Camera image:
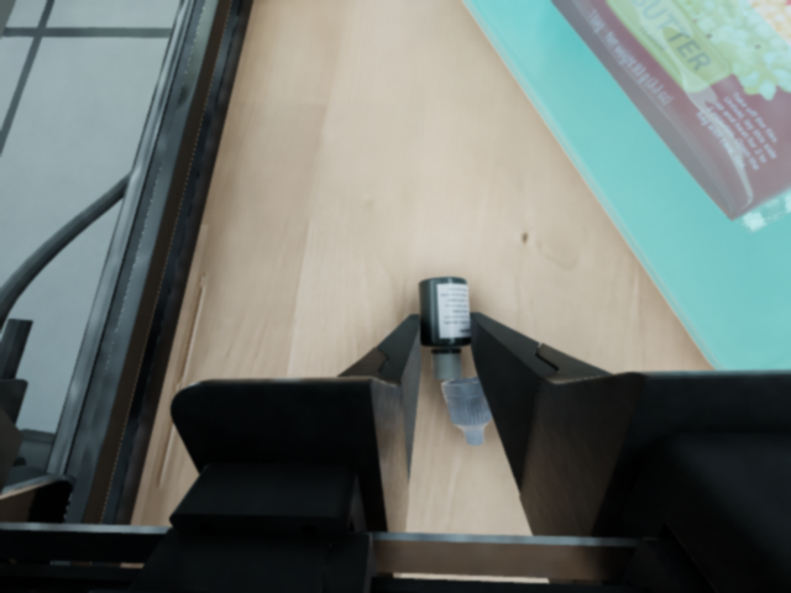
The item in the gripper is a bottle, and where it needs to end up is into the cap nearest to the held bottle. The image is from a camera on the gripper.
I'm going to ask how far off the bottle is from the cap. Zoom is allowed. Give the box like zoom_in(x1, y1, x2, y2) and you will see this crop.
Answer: zoom_in(380, 270, 510, 400)
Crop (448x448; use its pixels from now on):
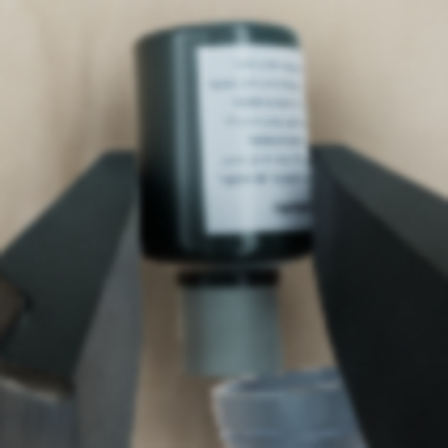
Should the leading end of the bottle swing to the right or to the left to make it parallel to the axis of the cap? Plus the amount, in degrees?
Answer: Right, 7°
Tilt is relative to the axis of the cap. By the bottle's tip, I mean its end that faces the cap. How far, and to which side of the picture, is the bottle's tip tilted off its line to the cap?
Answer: 7° to the left
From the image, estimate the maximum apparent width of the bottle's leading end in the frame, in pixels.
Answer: 102 px
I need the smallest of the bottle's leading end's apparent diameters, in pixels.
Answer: 16 px
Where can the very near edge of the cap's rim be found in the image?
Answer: x=294, y=390
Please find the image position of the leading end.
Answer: x=231, y=368
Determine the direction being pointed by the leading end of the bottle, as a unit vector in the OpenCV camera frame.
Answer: [0.03, 0.99, -0.13]
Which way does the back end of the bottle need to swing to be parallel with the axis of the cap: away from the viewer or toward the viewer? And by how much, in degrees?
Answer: Away, 2°
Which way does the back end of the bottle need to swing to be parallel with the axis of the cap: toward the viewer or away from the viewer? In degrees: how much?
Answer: Away, 2°
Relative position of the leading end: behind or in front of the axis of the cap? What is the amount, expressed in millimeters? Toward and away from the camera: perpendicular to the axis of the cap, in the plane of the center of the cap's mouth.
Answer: Unclear from this view: somewhere between 13 mm in front and 0 mm. A closer look or another angle would help.
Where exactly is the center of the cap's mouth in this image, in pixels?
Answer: x=290, y=380
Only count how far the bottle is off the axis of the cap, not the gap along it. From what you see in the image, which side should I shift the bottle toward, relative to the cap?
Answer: The right
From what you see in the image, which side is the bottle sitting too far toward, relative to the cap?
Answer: The left
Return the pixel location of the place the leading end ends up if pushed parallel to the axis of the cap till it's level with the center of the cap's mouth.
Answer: x=235, y=389
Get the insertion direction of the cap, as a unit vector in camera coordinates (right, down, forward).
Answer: [0.14, 0.97, -0.18]
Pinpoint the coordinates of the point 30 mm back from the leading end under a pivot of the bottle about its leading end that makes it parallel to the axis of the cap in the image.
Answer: x=185, y=94
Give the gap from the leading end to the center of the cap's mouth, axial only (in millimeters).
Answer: 2 mm
